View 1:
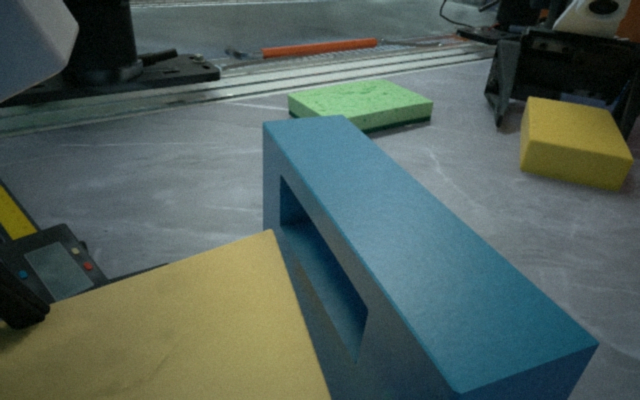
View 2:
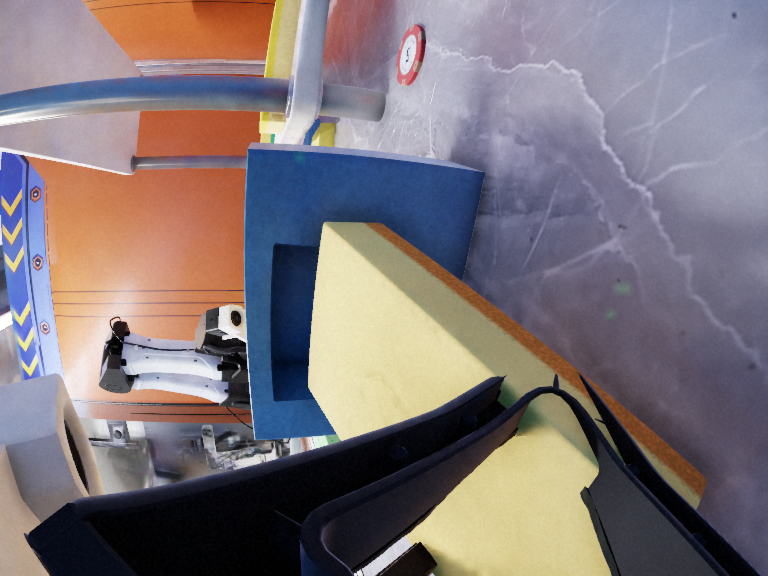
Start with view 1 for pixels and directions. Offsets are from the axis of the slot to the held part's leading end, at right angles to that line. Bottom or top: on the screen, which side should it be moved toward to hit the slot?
top
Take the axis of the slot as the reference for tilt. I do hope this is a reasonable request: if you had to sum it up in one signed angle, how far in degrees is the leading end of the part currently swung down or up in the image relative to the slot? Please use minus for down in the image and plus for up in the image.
+7°
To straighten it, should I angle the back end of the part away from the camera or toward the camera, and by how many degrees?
Toward the camera, 14 degrees
